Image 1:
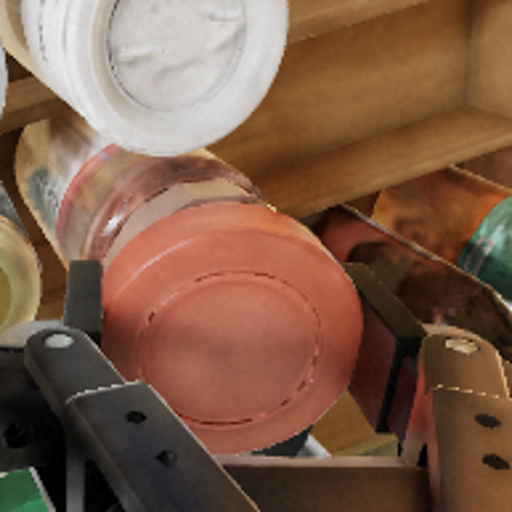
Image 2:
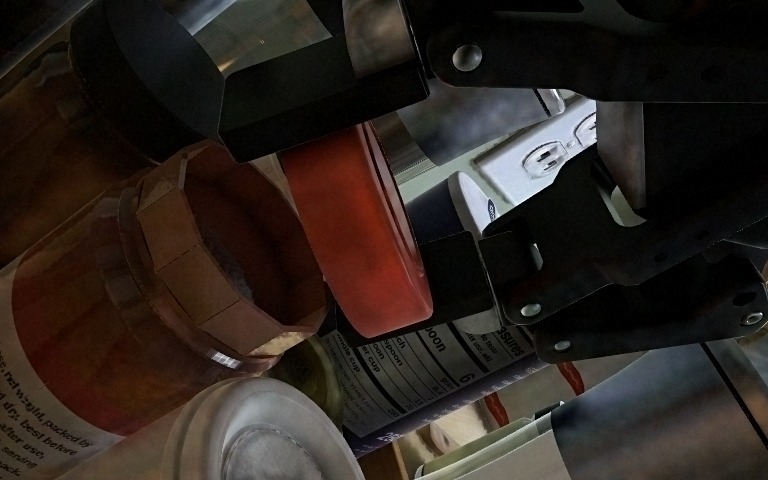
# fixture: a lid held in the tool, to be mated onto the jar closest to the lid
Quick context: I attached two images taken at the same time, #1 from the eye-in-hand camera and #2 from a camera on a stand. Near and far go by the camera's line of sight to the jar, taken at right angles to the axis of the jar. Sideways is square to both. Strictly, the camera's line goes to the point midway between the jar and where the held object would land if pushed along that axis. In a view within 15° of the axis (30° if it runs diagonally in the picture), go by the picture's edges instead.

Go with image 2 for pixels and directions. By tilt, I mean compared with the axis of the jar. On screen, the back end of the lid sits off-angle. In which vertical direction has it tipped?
Down
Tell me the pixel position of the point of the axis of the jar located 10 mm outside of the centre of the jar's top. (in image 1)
(228, 309)
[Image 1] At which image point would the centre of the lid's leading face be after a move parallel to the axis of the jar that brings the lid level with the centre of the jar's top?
(190, 290)
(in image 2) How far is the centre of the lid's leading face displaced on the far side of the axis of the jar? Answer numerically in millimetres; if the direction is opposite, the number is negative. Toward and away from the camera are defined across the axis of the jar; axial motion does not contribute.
2
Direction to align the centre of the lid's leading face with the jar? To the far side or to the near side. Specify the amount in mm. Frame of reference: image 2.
2 mm to the near side
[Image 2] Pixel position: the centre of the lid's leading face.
(328, 217)
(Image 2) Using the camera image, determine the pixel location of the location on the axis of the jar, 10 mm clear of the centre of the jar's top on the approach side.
(298, 211)
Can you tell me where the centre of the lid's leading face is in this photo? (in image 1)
(216, 318)
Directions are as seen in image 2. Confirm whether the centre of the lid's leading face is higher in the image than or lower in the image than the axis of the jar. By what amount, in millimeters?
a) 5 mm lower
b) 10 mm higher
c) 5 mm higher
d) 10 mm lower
a
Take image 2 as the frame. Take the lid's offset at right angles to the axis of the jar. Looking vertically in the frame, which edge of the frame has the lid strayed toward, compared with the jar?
The bottom edge
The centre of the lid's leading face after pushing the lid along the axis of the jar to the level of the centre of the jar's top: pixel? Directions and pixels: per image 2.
(277, 249)
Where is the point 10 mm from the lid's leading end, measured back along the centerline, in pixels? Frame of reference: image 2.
(371, 201)
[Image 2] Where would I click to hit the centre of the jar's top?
(262, 234)
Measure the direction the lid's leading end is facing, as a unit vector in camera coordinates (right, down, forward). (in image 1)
[0.00, -0.48, 0.88]
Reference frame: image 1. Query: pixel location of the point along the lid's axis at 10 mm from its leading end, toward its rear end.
(224, 342)
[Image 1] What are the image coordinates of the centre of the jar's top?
(209, 290)
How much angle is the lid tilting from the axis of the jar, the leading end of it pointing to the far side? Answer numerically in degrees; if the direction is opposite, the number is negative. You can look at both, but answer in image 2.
-9
